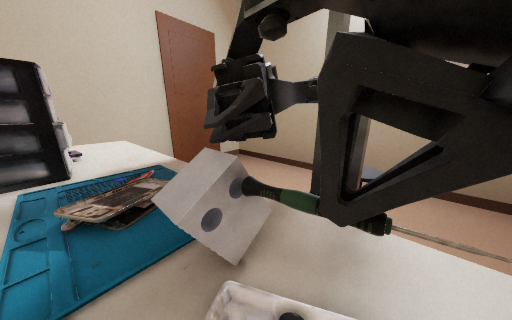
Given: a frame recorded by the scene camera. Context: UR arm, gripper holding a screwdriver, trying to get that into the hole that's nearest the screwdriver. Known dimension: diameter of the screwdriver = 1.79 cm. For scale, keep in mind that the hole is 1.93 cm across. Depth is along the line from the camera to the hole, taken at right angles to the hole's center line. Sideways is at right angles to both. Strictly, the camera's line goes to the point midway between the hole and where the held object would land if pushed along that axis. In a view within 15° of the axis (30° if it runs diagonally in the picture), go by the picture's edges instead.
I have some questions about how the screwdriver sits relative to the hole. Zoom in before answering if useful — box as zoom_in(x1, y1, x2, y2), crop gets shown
zoom_in(180, 140, 310, 270)
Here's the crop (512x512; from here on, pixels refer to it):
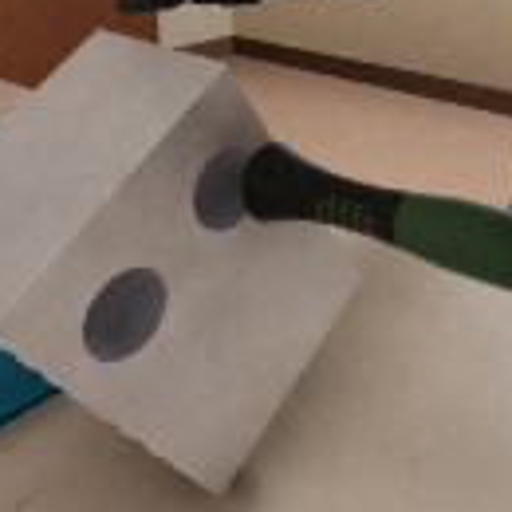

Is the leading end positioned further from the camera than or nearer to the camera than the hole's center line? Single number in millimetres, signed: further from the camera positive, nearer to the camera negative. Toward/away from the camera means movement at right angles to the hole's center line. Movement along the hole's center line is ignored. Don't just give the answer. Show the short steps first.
Leading end at (263, 179), hole at (228, 188)
Gap along the axis ≈ 3.5 mm
Pushed straight in, it lands at (252, 174)
Its miss has a component of 16.4 px further from the camera
Scale that way ≈ 3.09 px/mm
Offset = 16.4 / 3.09 = 5.3 mm
Answer: 5.3

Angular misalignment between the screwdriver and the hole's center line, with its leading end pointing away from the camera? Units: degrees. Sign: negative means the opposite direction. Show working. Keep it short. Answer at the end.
If it were straight, the screwdriver would be seen about 49° from end-on
It's seen about 50° from end-on
Its tail end leans 50 - 49 = 1° further from the camera, so its leading end points nearer to the camera
Answer: -1

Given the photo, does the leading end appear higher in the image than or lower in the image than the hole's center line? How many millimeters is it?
4.8 mm higher

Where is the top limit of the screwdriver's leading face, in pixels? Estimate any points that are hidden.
(276, 142)

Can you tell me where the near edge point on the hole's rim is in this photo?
(198, 176)

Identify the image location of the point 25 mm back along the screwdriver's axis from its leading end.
(356, 206)

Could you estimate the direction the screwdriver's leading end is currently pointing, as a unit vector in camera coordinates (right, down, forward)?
[-0.77, -0.12, 0.62]

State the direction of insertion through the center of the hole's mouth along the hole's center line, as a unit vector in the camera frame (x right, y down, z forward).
[-0.73, -0.19, 0.66]

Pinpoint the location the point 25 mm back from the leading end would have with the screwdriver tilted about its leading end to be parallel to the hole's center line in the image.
(350, 215)

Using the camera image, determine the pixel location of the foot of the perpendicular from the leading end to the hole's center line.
(239, 193)

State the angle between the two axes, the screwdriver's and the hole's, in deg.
5
